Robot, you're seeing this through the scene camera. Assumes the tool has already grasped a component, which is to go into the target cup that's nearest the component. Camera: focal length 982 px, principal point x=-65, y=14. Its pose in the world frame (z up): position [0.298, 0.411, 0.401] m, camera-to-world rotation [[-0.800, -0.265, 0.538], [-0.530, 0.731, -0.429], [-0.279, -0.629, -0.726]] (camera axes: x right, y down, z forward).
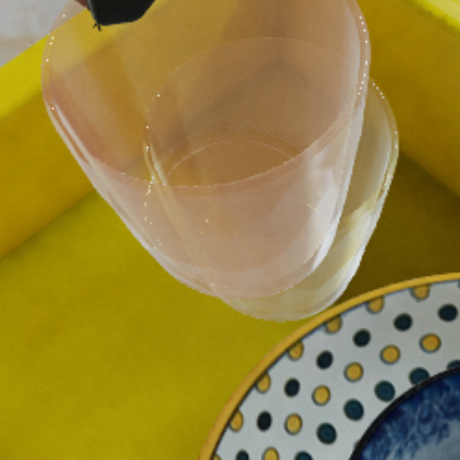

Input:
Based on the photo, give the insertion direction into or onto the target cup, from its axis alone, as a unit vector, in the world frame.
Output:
[0.00, 0.00, -1.00]
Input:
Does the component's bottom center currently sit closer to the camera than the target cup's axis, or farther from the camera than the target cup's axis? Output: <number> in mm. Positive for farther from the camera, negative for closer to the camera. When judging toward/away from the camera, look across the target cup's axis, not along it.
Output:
-31.5
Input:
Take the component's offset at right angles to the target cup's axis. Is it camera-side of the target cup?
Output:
Yes.
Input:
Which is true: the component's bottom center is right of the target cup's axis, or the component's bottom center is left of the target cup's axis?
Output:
left
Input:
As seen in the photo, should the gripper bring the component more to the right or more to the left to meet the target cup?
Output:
It should bring it more to the right.
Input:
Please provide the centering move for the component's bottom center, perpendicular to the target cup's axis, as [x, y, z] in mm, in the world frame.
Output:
[3.5, -33.4, 0.0]
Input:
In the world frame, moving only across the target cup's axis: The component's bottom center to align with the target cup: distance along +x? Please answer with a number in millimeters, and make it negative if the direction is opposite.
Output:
3.5
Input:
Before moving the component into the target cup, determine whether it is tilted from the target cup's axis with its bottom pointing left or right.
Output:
right
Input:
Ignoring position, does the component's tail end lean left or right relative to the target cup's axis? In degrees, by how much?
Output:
3° left
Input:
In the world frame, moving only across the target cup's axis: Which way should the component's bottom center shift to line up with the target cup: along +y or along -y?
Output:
-y
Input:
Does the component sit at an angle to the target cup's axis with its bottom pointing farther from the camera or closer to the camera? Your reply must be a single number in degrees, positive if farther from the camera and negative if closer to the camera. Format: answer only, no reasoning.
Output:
1
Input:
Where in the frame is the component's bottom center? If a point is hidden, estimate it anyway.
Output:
x=236, y=210
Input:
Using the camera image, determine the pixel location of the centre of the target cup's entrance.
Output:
x=265, y=131
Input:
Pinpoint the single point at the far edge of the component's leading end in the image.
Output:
x=230, y=129
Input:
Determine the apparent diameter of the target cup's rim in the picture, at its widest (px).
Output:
242
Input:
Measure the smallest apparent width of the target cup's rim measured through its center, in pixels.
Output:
195
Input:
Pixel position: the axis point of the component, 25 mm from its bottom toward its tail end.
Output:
x=226, y=173
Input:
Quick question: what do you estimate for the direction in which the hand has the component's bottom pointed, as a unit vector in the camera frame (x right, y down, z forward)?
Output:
[0.34, 0.61, 0.72]
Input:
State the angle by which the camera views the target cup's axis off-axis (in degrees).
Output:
33
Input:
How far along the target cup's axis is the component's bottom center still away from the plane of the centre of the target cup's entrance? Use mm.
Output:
2.4 mm
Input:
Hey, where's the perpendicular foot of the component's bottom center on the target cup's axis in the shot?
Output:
x=265, y=127
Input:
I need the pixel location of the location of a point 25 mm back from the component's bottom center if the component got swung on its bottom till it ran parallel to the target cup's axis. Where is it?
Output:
x=231, y=171
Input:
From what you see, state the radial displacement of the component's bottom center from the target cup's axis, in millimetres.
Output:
33.6
